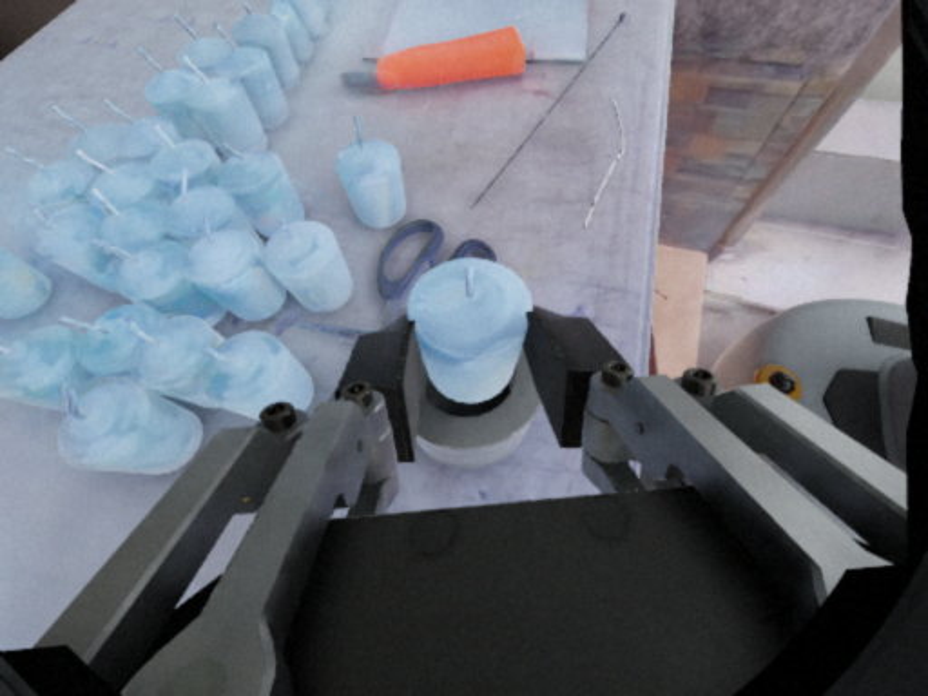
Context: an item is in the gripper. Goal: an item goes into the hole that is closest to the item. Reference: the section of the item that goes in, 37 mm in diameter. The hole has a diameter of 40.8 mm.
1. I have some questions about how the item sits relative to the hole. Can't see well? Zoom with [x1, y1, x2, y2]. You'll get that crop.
[350, 250, 580, 480]
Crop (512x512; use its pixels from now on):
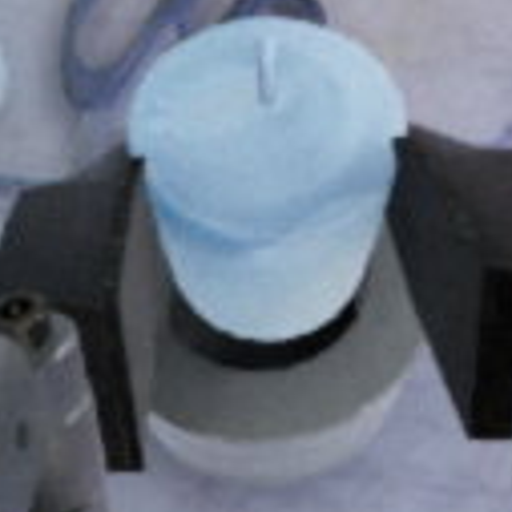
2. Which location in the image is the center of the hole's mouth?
[258, 260]
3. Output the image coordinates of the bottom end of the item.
[268, 255]
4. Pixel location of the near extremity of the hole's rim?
[264, 371]
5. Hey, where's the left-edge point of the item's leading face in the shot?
[174, 260]
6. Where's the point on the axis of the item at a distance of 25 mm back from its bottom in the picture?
[267, 179]
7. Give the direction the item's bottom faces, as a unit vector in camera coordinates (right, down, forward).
[0.02, 0.50, 0.87]
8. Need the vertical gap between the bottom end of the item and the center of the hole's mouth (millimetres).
3.6
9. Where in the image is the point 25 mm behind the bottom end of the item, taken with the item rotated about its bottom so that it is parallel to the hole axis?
[265, 193]
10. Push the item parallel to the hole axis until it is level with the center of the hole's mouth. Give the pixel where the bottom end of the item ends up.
[268, 263]
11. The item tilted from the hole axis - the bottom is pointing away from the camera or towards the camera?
towards
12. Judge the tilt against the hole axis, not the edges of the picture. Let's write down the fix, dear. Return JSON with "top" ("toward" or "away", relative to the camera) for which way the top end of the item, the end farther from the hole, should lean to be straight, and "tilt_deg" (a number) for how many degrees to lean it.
{"top": "toward", "tilt_deg": 5}
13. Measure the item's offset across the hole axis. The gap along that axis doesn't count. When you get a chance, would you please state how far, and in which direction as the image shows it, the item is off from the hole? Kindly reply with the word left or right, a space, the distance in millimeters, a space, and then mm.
right 1.8 mm
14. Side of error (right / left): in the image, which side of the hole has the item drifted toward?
Right
